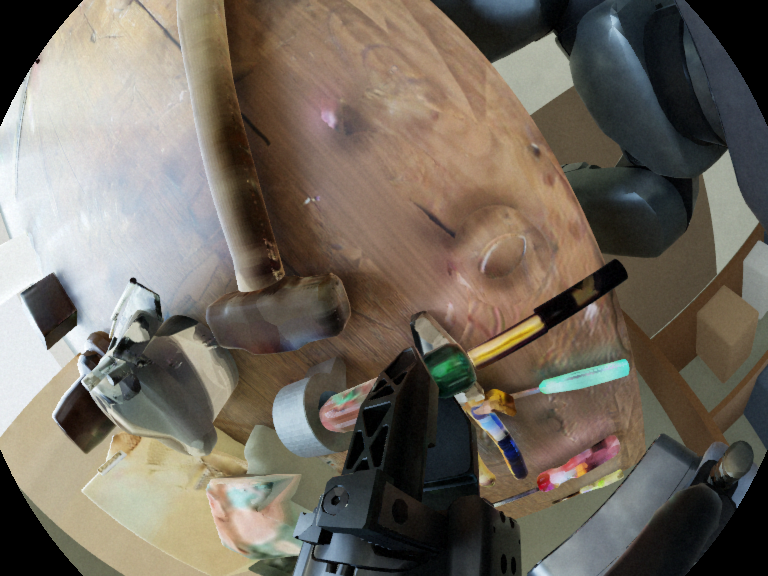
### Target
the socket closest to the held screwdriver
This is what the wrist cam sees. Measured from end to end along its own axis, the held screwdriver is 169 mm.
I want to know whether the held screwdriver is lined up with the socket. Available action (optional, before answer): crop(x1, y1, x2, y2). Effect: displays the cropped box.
crop(260, 360, 380, 480)
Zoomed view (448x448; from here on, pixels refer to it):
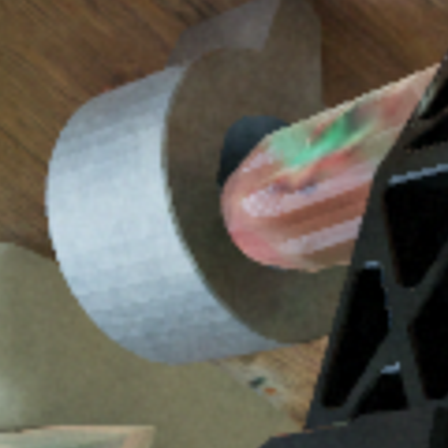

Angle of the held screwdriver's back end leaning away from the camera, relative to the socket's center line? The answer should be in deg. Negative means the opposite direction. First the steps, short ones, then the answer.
Leading end at [254, 218]
20 mm back along its center line: [360, 179]
If it were straight, that would be at [360, 187]
The difference has a component of 3.0 px away from the camera
At about 3.9 px/mm, that's 3.0 / 3.9 = 0.8 mm
Its back end leans asin(0.8 / 20) = 2° that way, so its leading end points towards the camera
So: 2

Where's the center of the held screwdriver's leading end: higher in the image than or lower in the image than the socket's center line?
lower

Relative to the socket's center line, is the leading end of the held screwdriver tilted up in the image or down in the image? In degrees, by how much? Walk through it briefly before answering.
Leading end at [254, 218]
20 mm back along its center line: [360, 179]
If it were straight, that would be at [360, 187]
The difference has a component of 7.3 px up in the image
At about 6.98 px/mm, that's 7.3 / 6.98 = 1.0 mm
Its back end leans asin(1.0 / 20) = 3° that way, so its leading end points down in the image
So: 3° down

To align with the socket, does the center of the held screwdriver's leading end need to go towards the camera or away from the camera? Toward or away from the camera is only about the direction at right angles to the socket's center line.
away
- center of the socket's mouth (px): [277, 191]
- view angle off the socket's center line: 52°
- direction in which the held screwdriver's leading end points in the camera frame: [-0.83, 0.48, 0.27]
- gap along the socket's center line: 4.2 mm
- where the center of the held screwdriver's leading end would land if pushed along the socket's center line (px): [234, 223]
